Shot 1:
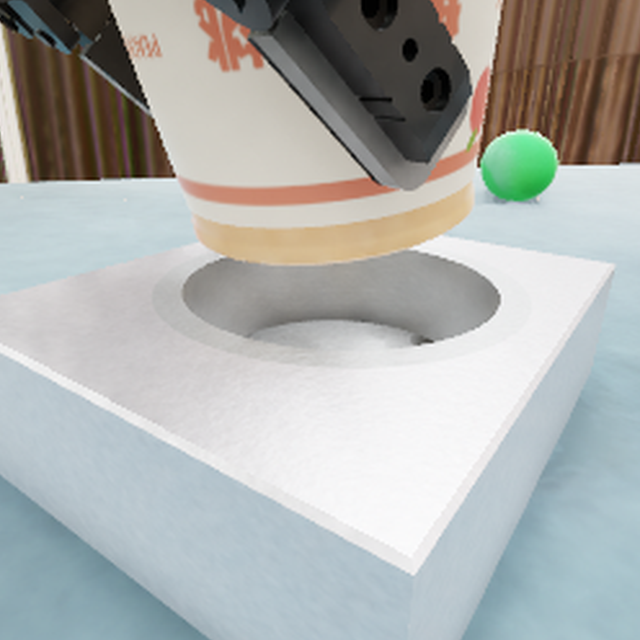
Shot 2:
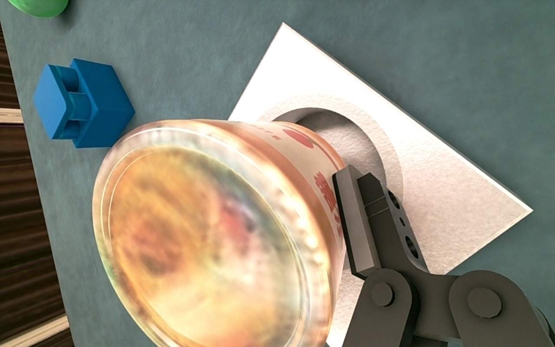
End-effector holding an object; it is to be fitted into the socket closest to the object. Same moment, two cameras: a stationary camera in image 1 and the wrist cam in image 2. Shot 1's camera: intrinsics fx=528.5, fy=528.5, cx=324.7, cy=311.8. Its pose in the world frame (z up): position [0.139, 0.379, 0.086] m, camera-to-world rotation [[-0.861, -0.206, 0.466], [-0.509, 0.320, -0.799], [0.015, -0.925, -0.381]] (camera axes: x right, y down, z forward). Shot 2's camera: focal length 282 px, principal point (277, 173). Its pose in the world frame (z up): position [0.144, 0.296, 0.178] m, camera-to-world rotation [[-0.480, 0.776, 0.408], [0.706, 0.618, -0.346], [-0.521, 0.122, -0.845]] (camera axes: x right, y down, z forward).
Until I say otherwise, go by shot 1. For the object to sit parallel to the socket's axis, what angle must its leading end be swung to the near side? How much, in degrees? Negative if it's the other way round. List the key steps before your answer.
If it were straight, the object would be seen about 79° from end-on
It's seen about 72° from end-on
Its tail end leans 79 - 72 = 7° to the near side, so its leading end points to the far side
Answer: 7
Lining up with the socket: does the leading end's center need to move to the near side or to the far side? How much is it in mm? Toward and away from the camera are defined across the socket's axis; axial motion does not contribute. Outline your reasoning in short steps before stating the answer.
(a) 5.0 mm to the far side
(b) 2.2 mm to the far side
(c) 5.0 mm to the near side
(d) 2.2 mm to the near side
Shot 1: leading end at (332, 209), socket at (340, 281)
Shot 2: leading end at (281, 194), socket at (306, 185)
Let g be the gap along the axis, d the offset away from shot 1's camera, and s the offset to the right in shot 1
s ≈ -2.7 mm
In shot 1 it looks 19.5 mm out along the axis: 0.95 g + 0.33 d = 19.5
In shot 2 it looks 13.7 mm out along the axis: 0.46 g + 0.78 d - 0.42 s = 13.7
Solving: g = 18.8 mm, d = 5.0 mm
Answer: c
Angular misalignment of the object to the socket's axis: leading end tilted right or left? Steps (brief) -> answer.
Leading end at (332, 209)
20 mm back along its center line: (324, 133)
If it were straight, that would be at (333, 131)
The difference has a component of 9.7 px left
At about 3.94 px/mm, that's 9.7 / 3.94 = 2.5 mm
Its tail end leans asin(2.5 / 20) = 7° that way, so its leading end points right
Answer: Right
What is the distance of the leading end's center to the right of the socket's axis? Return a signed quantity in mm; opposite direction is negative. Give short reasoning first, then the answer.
Leading end at (332, 209), socket at (340, 281)
Gap along the axis ≈ 18.9 mm
Pushed straight in, it lands at (331, 275)
Its miss has a component of 9.6 px left
Scale that way ≈ 3.58 px/mm
Offset = 9.6 / 3.58 = 2.7 mm
Answer: -2.7
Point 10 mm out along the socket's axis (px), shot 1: (341, 246)
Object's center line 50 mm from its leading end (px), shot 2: (223, 239)
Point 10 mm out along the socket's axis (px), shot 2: (298, 188)
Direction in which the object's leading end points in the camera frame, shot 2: [0.42, -0.26, 0.87]
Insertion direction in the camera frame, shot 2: [0.52, -0.12, 0.84]
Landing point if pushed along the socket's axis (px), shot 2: (298, 188)
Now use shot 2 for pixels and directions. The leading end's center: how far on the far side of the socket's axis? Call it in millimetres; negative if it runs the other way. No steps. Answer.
5.7
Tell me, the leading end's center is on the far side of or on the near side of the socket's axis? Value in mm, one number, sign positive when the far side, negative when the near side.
5.7
